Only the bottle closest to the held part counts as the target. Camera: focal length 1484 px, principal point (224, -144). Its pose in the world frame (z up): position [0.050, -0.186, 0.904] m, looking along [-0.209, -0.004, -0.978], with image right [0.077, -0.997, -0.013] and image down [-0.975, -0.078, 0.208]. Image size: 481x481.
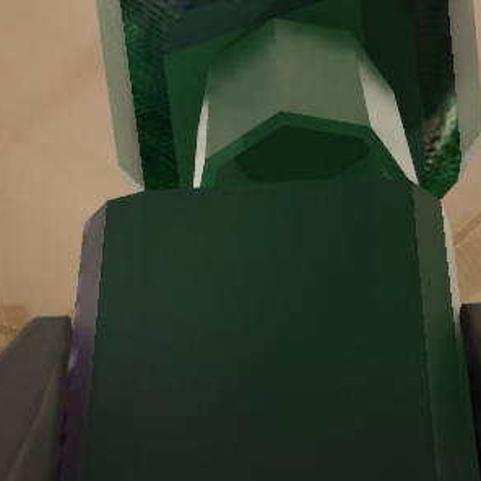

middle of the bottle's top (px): (305, 220)
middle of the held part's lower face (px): (273, 321)
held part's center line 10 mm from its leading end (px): (274, 414)
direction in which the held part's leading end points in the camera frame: [0.02, -0.44, 0.90]
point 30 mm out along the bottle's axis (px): (320, 385)
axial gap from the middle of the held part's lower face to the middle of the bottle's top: 26.4 mm
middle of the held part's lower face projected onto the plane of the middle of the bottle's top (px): (268, 186)

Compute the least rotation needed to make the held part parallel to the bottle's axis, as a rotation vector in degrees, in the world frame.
[0, 14, 0]

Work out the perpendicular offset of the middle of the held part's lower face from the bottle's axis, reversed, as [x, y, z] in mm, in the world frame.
[-3.3, -4.0, 0.0]

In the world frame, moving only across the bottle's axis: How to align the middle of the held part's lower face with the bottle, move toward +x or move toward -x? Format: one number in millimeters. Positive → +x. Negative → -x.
-3.3

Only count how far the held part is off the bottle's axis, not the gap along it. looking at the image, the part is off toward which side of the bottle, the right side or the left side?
the left side

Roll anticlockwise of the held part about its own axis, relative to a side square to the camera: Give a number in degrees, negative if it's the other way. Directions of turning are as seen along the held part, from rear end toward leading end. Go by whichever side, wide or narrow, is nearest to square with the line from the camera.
5

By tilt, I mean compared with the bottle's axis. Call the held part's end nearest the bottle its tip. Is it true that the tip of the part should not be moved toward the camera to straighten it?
Yes

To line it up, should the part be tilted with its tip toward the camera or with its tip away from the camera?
Tilt it 14° with its tip away from the camera.

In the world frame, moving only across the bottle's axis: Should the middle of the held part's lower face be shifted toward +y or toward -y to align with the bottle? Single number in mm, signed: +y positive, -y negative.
-4.0

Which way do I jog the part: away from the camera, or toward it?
away

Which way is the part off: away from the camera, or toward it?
toward

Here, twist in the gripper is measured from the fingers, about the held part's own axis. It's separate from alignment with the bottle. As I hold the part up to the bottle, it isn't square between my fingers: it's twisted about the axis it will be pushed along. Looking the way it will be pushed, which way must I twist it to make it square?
Clockwise

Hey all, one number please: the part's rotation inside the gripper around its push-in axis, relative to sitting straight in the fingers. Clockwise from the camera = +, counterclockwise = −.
-4°
